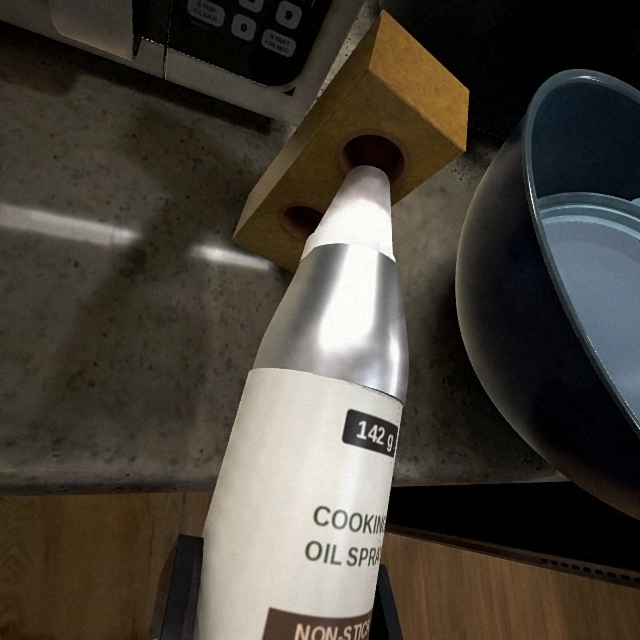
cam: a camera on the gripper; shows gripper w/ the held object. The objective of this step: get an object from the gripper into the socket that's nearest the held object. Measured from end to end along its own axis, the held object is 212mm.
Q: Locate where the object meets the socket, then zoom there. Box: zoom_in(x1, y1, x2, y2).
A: zoom_in(260, 70, 580, 390)
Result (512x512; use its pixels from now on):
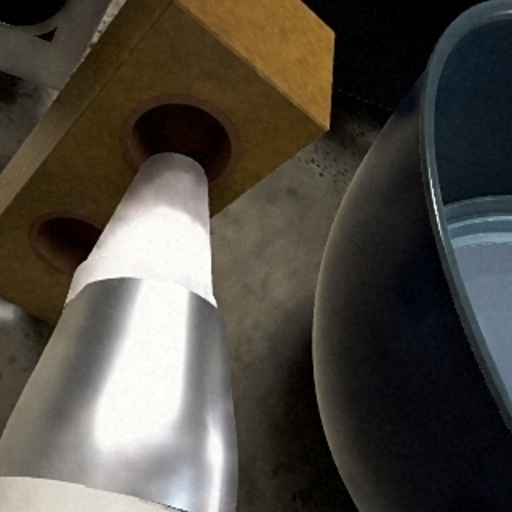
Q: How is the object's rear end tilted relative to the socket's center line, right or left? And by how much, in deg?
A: Left, 1°
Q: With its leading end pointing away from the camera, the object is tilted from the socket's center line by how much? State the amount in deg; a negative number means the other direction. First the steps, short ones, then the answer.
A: Leading end at [174, 170]
50 mm back along its center line: [137, 338]
If it were straight, that would be at [142, 326]
The difference has a component of 13.9 px away from the camera
At about 2.38 px/mm, that's 13.9 / 2.38 = 5.8 mm
Its rear end leans asin(5.8 / 50) = 7° that way, so its leading end points toward the camera
Answer: -7
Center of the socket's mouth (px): [179, 148]
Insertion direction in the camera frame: [0.20, -0.87, 0.45]
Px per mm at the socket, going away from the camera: 3.1
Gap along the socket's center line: 6.3 mm
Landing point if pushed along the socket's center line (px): [178, 154]
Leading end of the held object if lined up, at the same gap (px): [176, 165]
